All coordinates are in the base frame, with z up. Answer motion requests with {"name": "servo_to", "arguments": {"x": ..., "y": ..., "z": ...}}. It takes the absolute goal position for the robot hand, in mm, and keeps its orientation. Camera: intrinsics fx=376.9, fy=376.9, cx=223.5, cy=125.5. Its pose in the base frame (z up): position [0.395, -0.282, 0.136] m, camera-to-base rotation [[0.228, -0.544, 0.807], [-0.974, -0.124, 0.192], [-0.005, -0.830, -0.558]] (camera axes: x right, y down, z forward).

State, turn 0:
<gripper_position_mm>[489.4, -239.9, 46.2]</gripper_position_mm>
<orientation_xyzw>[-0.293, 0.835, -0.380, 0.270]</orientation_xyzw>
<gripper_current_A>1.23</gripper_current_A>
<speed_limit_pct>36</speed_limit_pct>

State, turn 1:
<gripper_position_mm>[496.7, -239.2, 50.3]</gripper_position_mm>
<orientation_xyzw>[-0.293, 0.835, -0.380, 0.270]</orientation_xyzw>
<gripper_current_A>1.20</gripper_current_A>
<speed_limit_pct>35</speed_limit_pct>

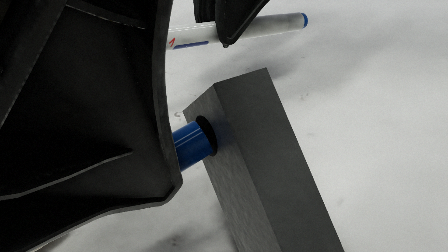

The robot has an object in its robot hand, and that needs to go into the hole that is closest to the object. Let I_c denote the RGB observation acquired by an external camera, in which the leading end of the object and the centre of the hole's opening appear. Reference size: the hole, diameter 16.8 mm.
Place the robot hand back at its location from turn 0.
{"name": "servo_to", "arguments": {"x": 489.4, "y": -239.9, "z": 46.2}}
